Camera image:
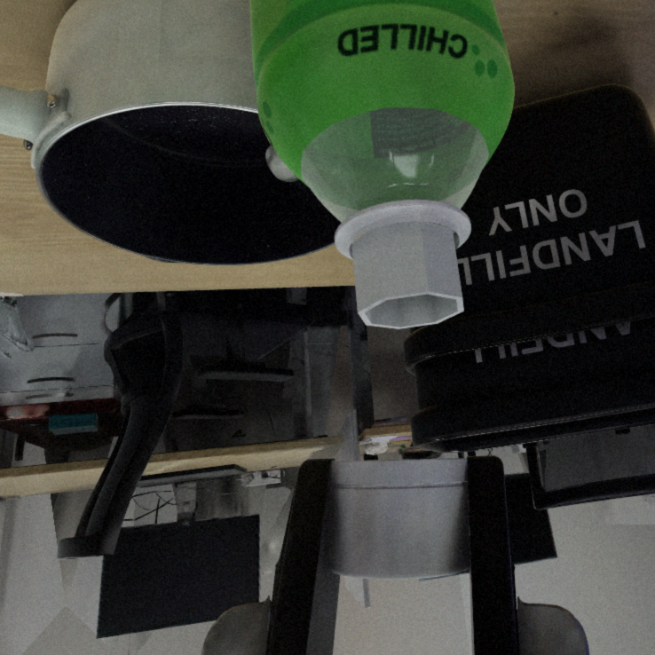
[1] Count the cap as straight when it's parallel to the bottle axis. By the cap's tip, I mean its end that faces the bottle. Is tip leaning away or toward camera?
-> toward
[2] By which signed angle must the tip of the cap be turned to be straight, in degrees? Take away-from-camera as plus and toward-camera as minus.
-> +4°
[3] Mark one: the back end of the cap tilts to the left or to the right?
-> left
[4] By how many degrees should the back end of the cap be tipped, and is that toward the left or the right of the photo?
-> 6°, toward the right.
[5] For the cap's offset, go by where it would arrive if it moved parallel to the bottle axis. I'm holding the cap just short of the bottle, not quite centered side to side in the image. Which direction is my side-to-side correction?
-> Rightward.
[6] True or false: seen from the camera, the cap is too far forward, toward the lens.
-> False
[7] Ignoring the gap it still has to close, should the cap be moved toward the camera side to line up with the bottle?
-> Yes
